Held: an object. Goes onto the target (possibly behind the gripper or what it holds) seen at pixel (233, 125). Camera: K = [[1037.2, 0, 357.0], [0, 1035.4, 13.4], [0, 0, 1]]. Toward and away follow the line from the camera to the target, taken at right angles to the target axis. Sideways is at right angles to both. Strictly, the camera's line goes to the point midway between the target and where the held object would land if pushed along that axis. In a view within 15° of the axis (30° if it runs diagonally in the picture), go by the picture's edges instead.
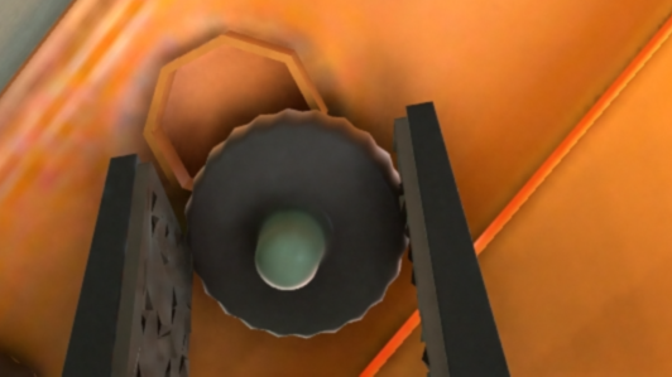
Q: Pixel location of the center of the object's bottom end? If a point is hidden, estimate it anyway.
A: (300, 214)
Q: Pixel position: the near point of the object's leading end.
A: (350, 119)
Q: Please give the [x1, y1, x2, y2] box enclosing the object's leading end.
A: [192, 107, 409, 319]
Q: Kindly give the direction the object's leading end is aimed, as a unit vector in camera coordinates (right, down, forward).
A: [0.03, -0.10, 0.99]
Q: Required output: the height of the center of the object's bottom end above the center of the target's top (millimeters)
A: 3.1 mm
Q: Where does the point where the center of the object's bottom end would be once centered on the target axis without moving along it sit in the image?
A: (230, 129)
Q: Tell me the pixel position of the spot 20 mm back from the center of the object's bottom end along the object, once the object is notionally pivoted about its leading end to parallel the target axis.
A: (286, 255)
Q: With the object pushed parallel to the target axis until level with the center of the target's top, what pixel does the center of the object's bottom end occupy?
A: (302, 209)
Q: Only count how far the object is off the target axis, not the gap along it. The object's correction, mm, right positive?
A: -16.6 mm
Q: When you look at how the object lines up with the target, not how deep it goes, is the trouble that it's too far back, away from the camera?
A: Yes
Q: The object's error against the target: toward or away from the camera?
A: Away
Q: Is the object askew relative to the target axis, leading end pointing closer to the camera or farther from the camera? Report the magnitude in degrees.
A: farther, 1°
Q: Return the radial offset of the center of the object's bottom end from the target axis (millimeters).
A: 18.1 mm
